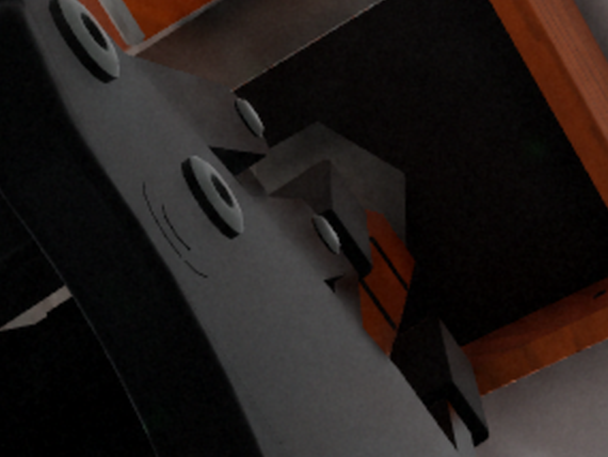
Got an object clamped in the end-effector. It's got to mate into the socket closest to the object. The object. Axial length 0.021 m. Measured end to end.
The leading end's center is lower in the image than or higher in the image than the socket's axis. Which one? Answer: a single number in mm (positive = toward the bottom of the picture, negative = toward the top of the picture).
4.5
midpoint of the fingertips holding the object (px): (326, 301)
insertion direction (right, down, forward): [0.26, -0.37, 0.89]
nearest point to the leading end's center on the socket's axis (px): (316, 223)

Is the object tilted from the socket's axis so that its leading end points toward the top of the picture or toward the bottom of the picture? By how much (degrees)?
up, 7°

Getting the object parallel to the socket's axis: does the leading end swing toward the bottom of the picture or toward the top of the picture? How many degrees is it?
down, 7°
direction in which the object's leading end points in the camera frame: [0.18, -0.49, 0.85]
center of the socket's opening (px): (321, 217)
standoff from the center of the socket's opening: 2.0 mm
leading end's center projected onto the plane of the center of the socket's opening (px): (344, 260)
